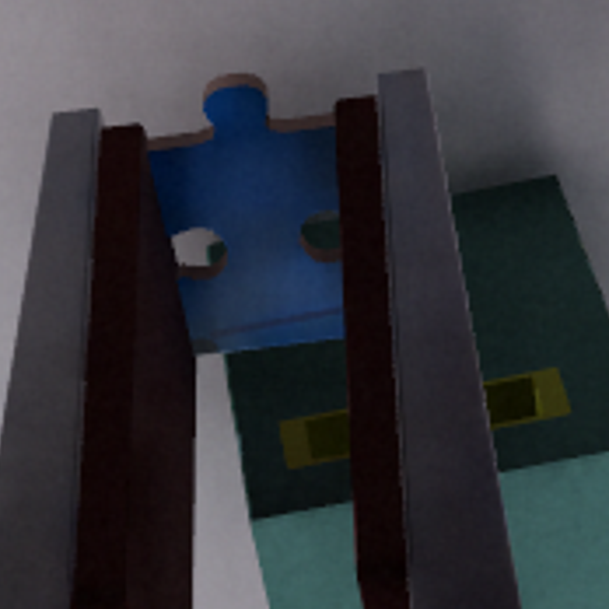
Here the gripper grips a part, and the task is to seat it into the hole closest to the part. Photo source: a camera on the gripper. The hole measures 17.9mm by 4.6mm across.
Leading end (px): [283, 338]
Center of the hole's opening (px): [423, 417]
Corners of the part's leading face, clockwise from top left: [186, 344], [380, 319], [381, 333], [186, 358]
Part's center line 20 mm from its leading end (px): [242, 134]
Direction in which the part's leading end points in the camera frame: [0.18, 0.73, 0.66]
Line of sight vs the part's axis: 47°
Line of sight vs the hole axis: 49°
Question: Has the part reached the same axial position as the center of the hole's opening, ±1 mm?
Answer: No
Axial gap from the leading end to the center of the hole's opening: 8.0 mm
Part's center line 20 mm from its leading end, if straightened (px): [238, 122]
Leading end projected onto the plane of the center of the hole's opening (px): [299, 417]
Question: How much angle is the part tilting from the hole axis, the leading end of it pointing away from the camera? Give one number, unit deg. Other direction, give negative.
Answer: 4
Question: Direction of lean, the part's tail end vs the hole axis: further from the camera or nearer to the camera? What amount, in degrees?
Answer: Nearer, 4°
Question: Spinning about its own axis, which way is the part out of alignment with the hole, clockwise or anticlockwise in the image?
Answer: It's out clockwise.
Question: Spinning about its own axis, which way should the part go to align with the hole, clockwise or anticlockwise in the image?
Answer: It should go anticlockwise.
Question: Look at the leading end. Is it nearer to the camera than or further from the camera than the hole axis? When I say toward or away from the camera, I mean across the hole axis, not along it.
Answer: Further
